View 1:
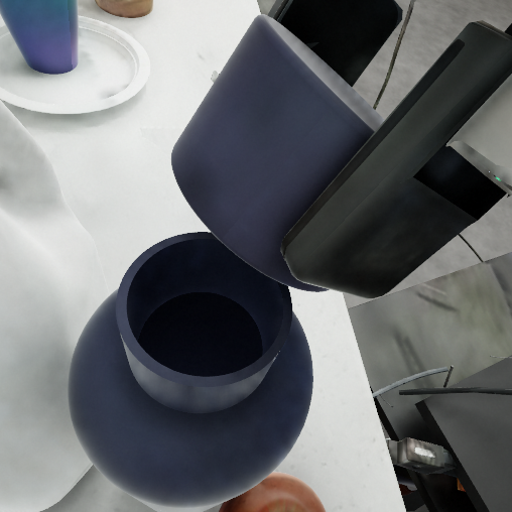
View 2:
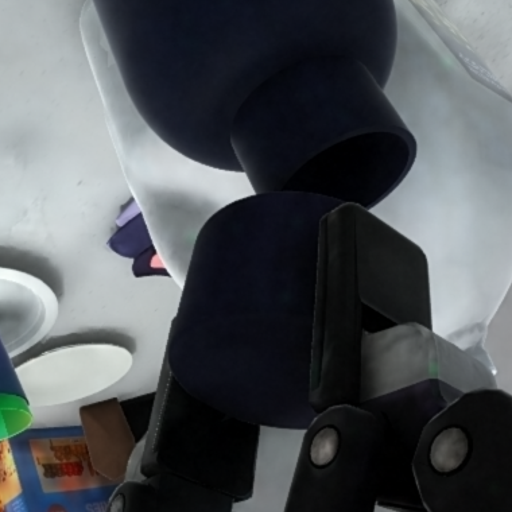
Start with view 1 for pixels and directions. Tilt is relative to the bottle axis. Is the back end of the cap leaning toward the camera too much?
No

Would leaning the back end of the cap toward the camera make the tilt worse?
No

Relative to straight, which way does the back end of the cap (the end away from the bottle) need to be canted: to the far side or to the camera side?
Camera side

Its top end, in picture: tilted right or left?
right

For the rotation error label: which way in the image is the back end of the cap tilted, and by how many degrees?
Right, 24°

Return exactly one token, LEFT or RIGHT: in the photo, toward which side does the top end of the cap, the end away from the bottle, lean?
RIGHT

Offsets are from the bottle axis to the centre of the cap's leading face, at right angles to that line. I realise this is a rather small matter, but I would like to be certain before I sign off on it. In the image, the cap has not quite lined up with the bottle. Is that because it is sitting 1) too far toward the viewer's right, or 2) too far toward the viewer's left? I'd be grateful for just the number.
1

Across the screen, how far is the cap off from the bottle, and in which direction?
7.0 mm to the right

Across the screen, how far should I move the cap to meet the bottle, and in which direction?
7.0 mm to the left

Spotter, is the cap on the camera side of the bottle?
No
